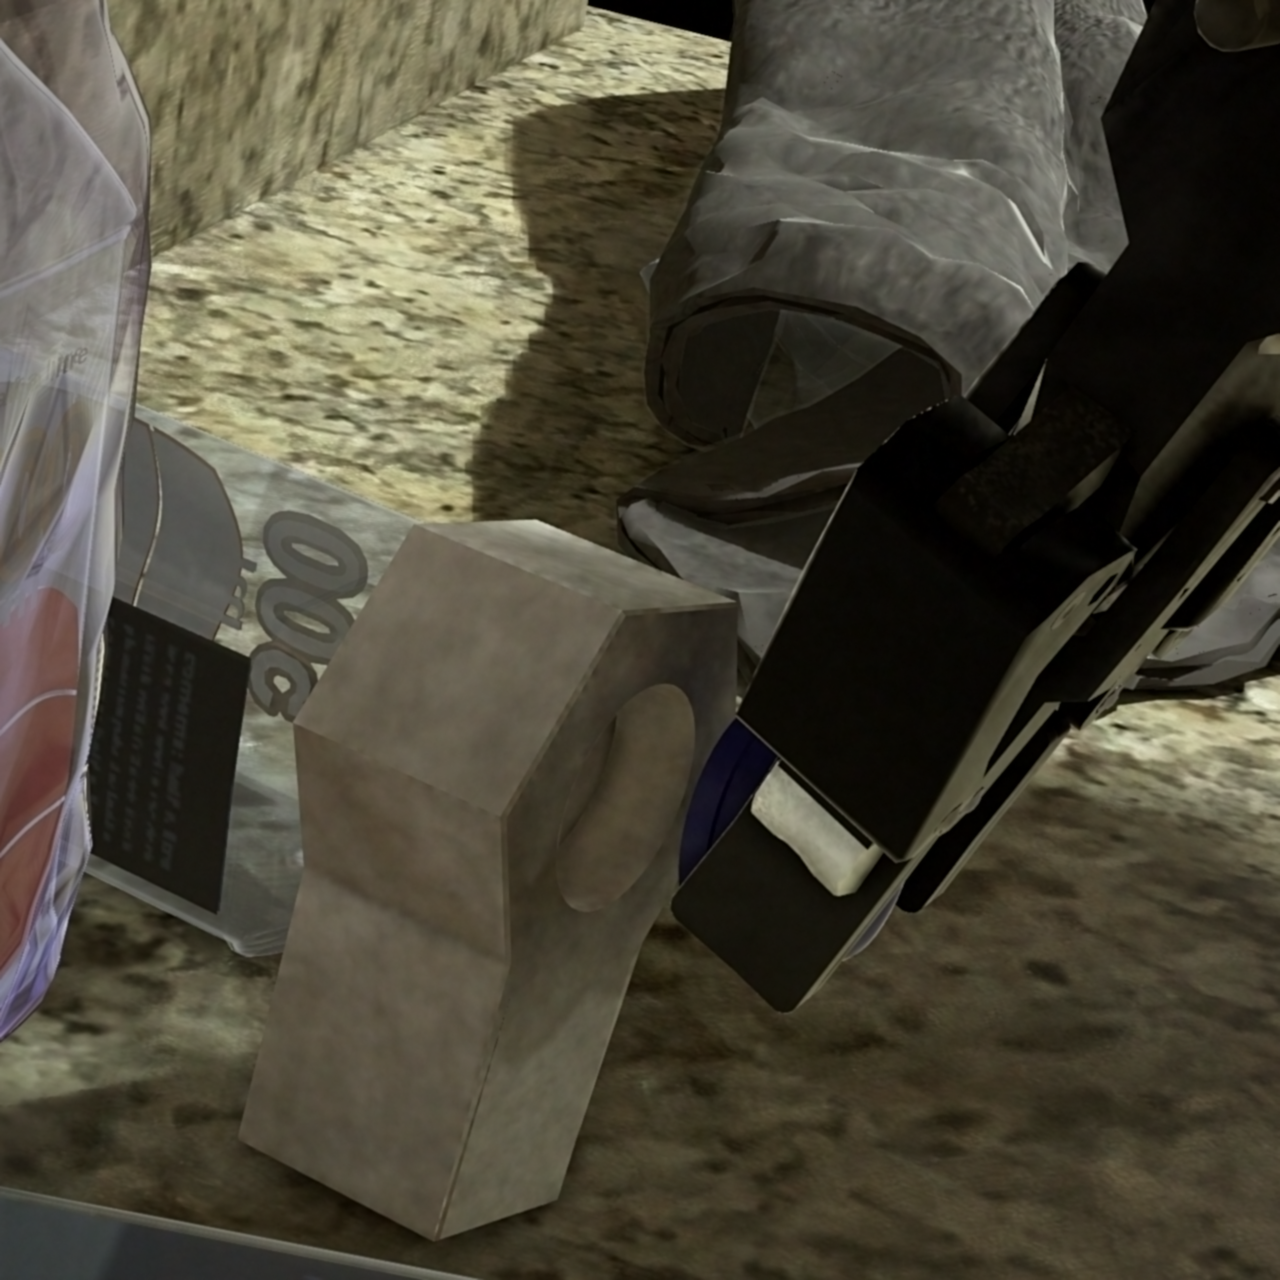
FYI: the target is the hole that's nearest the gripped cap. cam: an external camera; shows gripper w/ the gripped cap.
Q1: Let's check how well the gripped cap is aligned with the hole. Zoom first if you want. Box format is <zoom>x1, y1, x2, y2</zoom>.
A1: <zoom>410, 570, 960, 1120</zoom>
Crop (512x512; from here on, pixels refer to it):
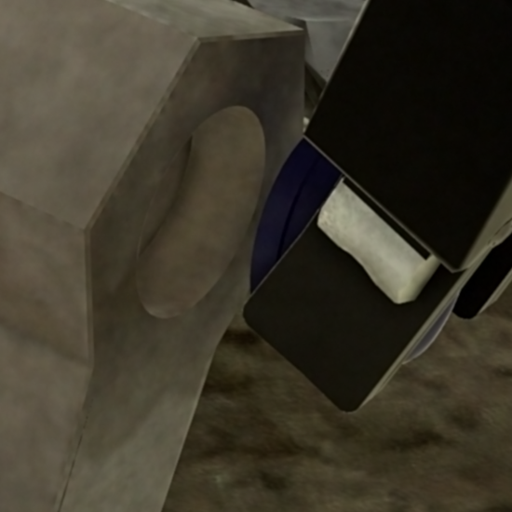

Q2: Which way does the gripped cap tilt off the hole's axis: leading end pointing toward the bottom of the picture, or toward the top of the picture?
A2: Down

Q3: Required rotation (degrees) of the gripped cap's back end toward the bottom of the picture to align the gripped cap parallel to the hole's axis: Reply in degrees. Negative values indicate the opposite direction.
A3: 5

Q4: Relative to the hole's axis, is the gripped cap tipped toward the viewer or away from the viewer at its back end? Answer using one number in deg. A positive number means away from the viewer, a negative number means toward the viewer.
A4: 1

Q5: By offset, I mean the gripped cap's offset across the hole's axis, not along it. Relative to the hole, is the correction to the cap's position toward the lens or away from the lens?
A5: Toward the lens

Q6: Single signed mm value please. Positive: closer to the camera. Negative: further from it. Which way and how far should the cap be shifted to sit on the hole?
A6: 6
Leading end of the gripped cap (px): (302, 225)
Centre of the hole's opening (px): (201, 212)
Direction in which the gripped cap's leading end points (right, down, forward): [-0.87, -0.27, 0.42]
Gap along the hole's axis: 13 mm
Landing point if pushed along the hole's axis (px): (229, 193)
